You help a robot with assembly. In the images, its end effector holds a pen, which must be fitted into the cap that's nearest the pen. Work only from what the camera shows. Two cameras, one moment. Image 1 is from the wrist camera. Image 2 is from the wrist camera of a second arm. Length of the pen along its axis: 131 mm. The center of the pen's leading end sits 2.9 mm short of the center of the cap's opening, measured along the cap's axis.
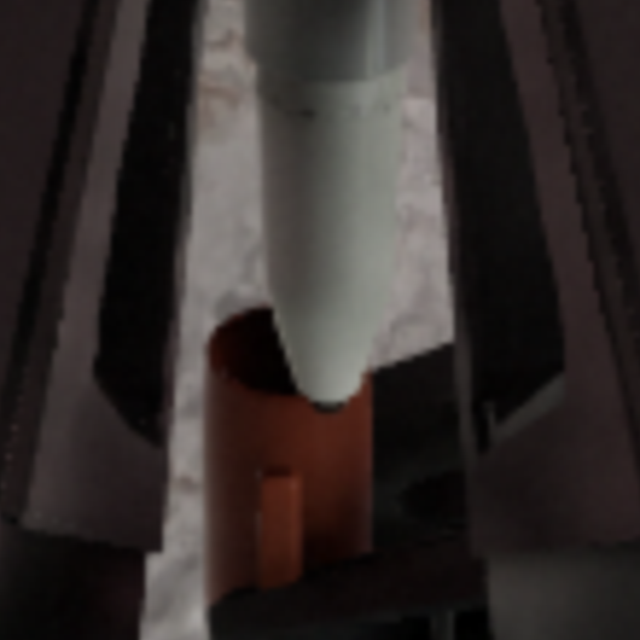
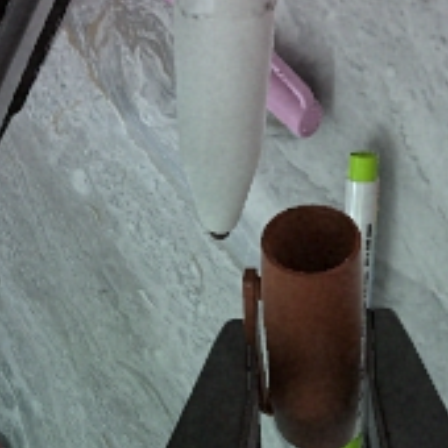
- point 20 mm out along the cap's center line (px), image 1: (286, 155)
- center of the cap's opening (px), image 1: (286, 350)
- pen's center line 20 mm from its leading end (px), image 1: (328, 191)
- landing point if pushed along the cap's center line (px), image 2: (222, 255)
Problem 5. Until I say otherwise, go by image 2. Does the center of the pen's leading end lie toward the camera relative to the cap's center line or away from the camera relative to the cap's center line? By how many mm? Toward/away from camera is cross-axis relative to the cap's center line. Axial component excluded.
1 mm toward
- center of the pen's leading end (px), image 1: (328, 411)
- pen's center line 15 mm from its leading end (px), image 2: (221, 124)
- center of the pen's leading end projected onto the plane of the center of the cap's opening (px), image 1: (327, 437)
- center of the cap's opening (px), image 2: (311, 238)
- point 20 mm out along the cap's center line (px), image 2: (307, 88)
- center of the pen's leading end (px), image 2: (219, 237)
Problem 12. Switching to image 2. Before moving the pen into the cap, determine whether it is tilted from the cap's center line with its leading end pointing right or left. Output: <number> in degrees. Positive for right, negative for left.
-6
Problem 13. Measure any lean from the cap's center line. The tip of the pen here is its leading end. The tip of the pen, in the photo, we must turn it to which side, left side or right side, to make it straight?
right
